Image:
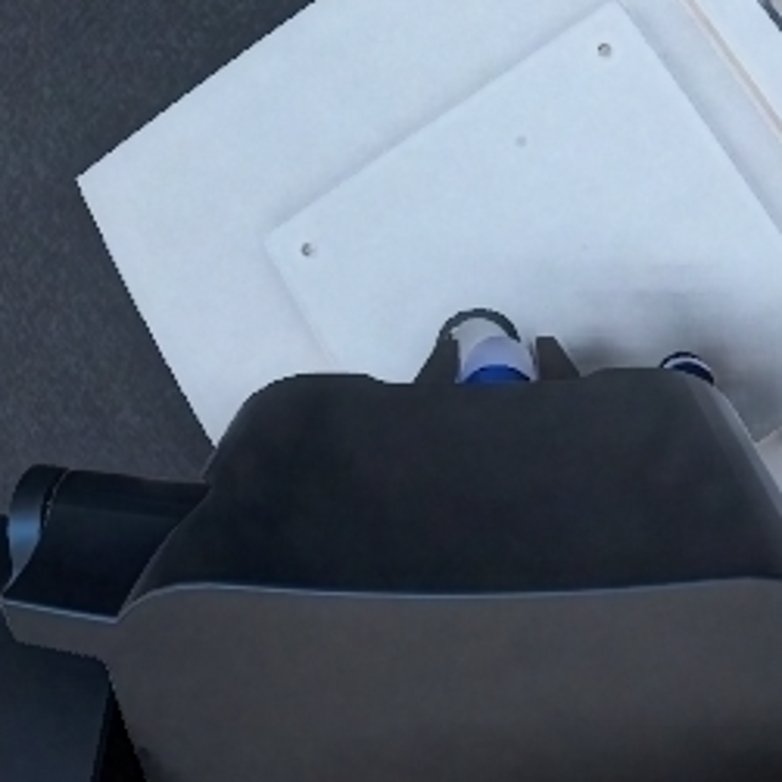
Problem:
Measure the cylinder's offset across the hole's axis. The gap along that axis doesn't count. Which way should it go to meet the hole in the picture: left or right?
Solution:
Left
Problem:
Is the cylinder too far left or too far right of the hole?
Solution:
right
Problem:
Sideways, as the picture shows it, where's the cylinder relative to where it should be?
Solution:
Too far right
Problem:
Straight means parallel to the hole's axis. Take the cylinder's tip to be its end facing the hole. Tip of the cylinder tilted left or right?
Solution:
Left
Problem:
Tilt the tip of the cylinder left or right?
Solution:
Right
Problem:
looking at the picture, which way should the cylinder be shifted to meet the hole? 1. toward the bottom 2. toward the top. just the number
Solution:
2
